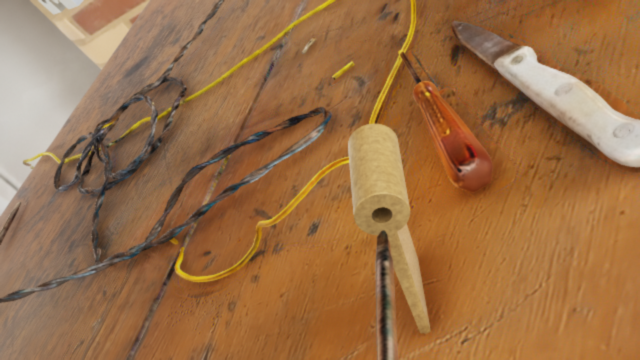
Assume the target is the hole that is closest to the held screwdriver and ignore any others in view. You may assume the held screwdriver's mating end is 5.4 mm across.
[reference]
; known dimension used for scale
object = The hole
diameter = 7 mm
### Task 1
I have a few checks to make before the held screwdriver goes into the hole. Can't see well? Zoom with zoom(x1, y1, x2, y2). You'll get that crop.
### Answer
zoom(330, 170, 450, 290)
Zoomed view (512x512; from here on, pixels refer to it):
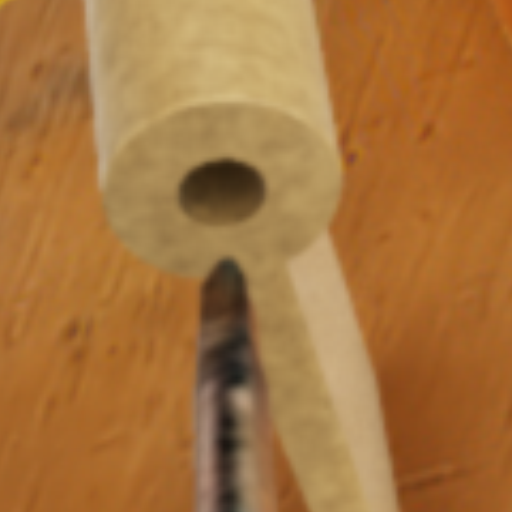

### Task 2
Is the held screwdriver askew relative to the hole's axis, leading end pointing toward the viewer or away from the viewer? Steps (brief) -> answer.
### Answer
Leading end at (227, 261)
20 mm back along its center line: (232, 417)
If it were straight, that would be at (251, 453)
The difference has a component of 34.5 px toward the viewer
At about 9.86 px/mm, that's 34.5 / 9.86 = 3.5 mm
Its rear end leans asin(3.5 / 20) = 10° that way, so its leading end points away from the viewer
Answer: away
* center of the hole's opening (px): (222, 193)
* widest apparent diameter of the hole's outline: 90 px
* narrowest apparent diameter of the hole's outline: 67 px
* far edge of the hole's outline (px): (226, 226)
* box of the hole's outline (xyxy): [177, 159, 267, 226]
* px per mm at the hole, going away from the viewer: 9.6
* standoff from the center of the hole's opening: 7.9 mm
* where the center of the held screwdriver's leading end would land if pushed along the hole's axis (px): (218, 192)
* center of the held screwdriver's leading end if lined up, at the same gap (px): (231, 261)
